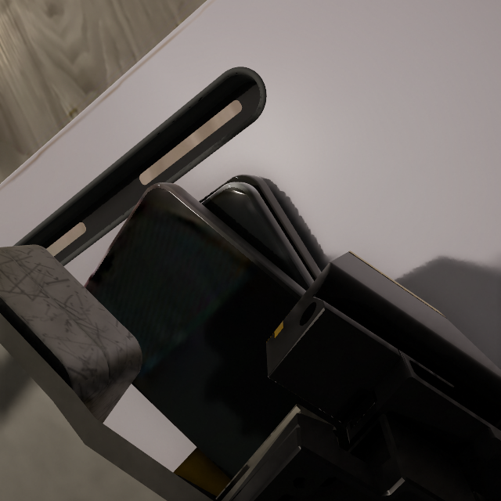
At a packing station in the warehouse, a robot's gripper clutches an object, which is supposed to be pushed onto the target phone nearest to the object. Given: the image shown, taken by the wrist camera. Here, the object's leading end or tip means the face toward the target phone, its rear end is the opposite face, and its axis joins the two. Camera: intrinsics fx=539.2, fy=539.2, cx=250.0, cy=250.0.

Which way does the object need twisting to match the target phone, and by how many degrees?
Clockwise, 19°
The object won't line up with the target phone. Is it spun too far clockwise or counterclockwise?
It's spun 19° too far counterclockwise.
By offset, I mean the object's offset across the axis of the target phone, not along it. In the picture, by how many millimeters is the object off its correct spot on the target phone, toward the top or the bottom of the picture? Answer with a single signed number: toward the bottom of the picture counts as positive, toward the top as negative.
-5.4 mm
